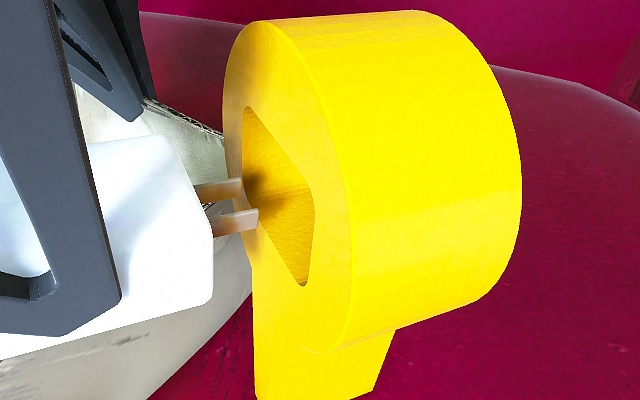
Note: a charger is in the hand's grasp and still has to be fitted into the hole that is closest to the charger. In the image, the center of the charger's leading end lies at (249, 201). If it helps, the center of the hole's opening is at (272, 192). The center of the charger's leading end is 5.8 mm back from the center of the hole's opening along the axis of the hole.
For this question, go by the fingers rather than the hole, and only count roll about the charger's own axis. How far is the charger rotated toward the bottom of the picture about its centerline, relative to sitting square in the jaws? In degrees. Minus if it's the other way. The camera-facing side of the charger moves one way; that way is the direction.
+1
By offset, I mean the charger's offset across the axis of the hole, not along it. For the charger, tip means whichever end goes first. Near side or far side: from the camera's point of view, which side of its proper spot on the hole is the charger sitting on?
Far side
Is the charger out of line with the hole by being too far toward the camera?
No
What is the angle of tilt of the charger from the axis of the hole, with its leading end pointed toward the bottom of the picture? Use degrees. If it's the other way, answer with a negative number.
0
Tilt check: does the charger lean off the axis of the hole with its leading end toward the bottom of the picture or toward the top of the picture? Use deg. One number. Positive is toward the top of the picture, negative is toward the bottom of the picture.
0
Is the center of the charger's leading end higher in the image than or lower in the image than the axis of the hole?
Lower
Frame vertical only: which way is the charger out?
Toward the bottom
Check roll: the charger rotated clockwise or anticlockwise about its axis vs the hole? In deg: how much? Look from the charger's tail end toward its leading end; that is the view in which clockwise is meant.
4° clockwise
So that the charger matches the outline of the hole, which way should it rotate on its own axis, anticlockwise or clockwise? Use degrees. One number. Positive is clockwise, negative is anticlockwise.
-4
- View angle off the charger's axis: 73°
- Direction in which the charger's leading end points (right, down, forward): [0.89, -0.19, 0.40]
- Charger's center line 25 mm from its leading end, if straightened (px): (149, 222)
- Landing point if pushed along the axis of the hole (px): (270, 197)
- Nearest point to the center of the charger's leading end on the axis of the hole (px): (251, 197)
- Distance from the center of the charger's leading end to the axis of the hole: 2.5 mm
